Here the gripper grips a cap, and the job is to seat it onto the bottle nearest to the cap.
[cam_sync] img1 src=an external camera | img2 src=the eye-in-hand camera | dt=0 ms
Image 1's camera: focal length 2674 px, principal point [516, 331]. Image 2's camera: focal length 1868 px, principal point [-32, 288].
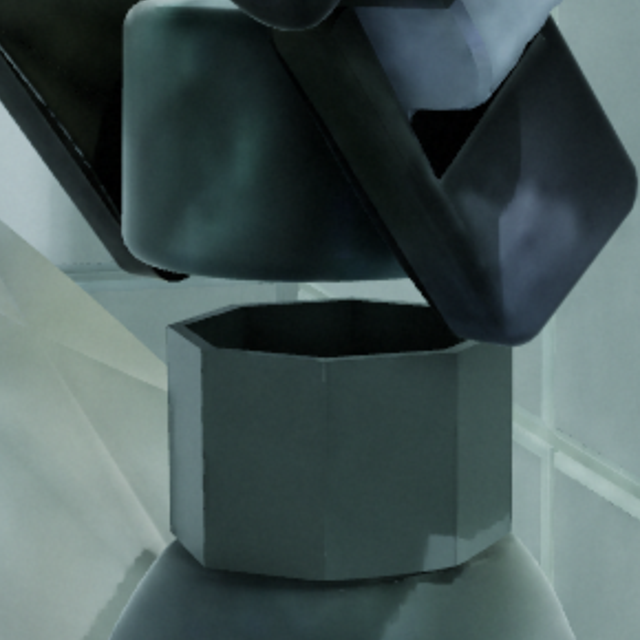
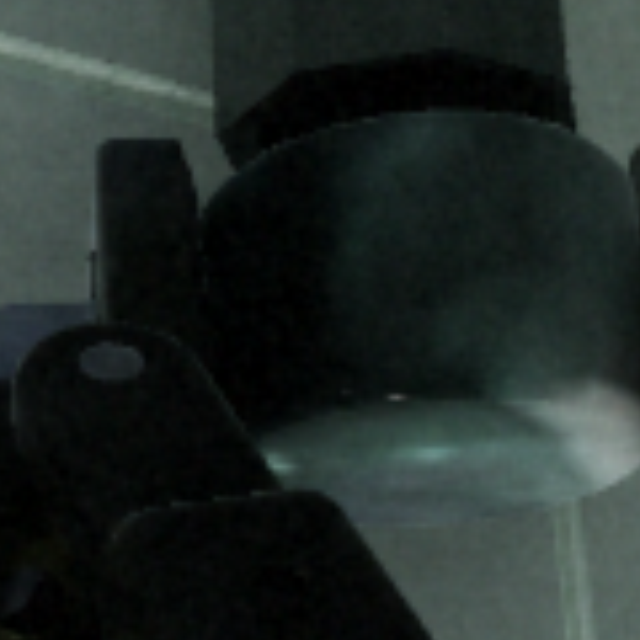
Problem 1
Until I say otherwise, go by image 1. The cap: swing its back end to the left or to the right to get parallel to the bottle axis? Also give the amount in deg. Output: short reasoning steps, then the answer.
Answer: Leading end at [325, 257]
10 mm back along its center line: [326, 147]
If it were straight, that would be at [325, 147]
The difference has a component of 1.2 px to the right
At about 11.15 px/mm, that's 1.2 / 11.15 = 0.1 mm
Its back end leans asin(0.1 / 10) = 1° that way, so its leading end points to the left
=> Left, 1°
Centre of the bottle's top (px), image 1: [338, 326]
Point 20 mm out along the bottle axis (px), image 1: [336, 107]
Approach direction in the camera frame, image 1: [-0.01, 0.98, 0.18]
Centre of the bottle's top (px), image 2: [400, 143]
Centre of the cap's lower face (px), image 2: [409, 203]
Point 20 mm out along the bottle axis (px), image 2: [418, 358]
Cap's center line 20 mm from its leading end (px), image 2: [428, 429]
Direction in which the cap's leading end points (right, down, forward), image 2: [0.02, -0.92, 0.39]
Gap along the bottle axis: 6.6 mm
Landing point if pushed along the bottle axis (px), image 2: [403, 135]
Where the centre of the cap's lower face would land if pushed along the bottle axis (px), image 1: [326, 328]
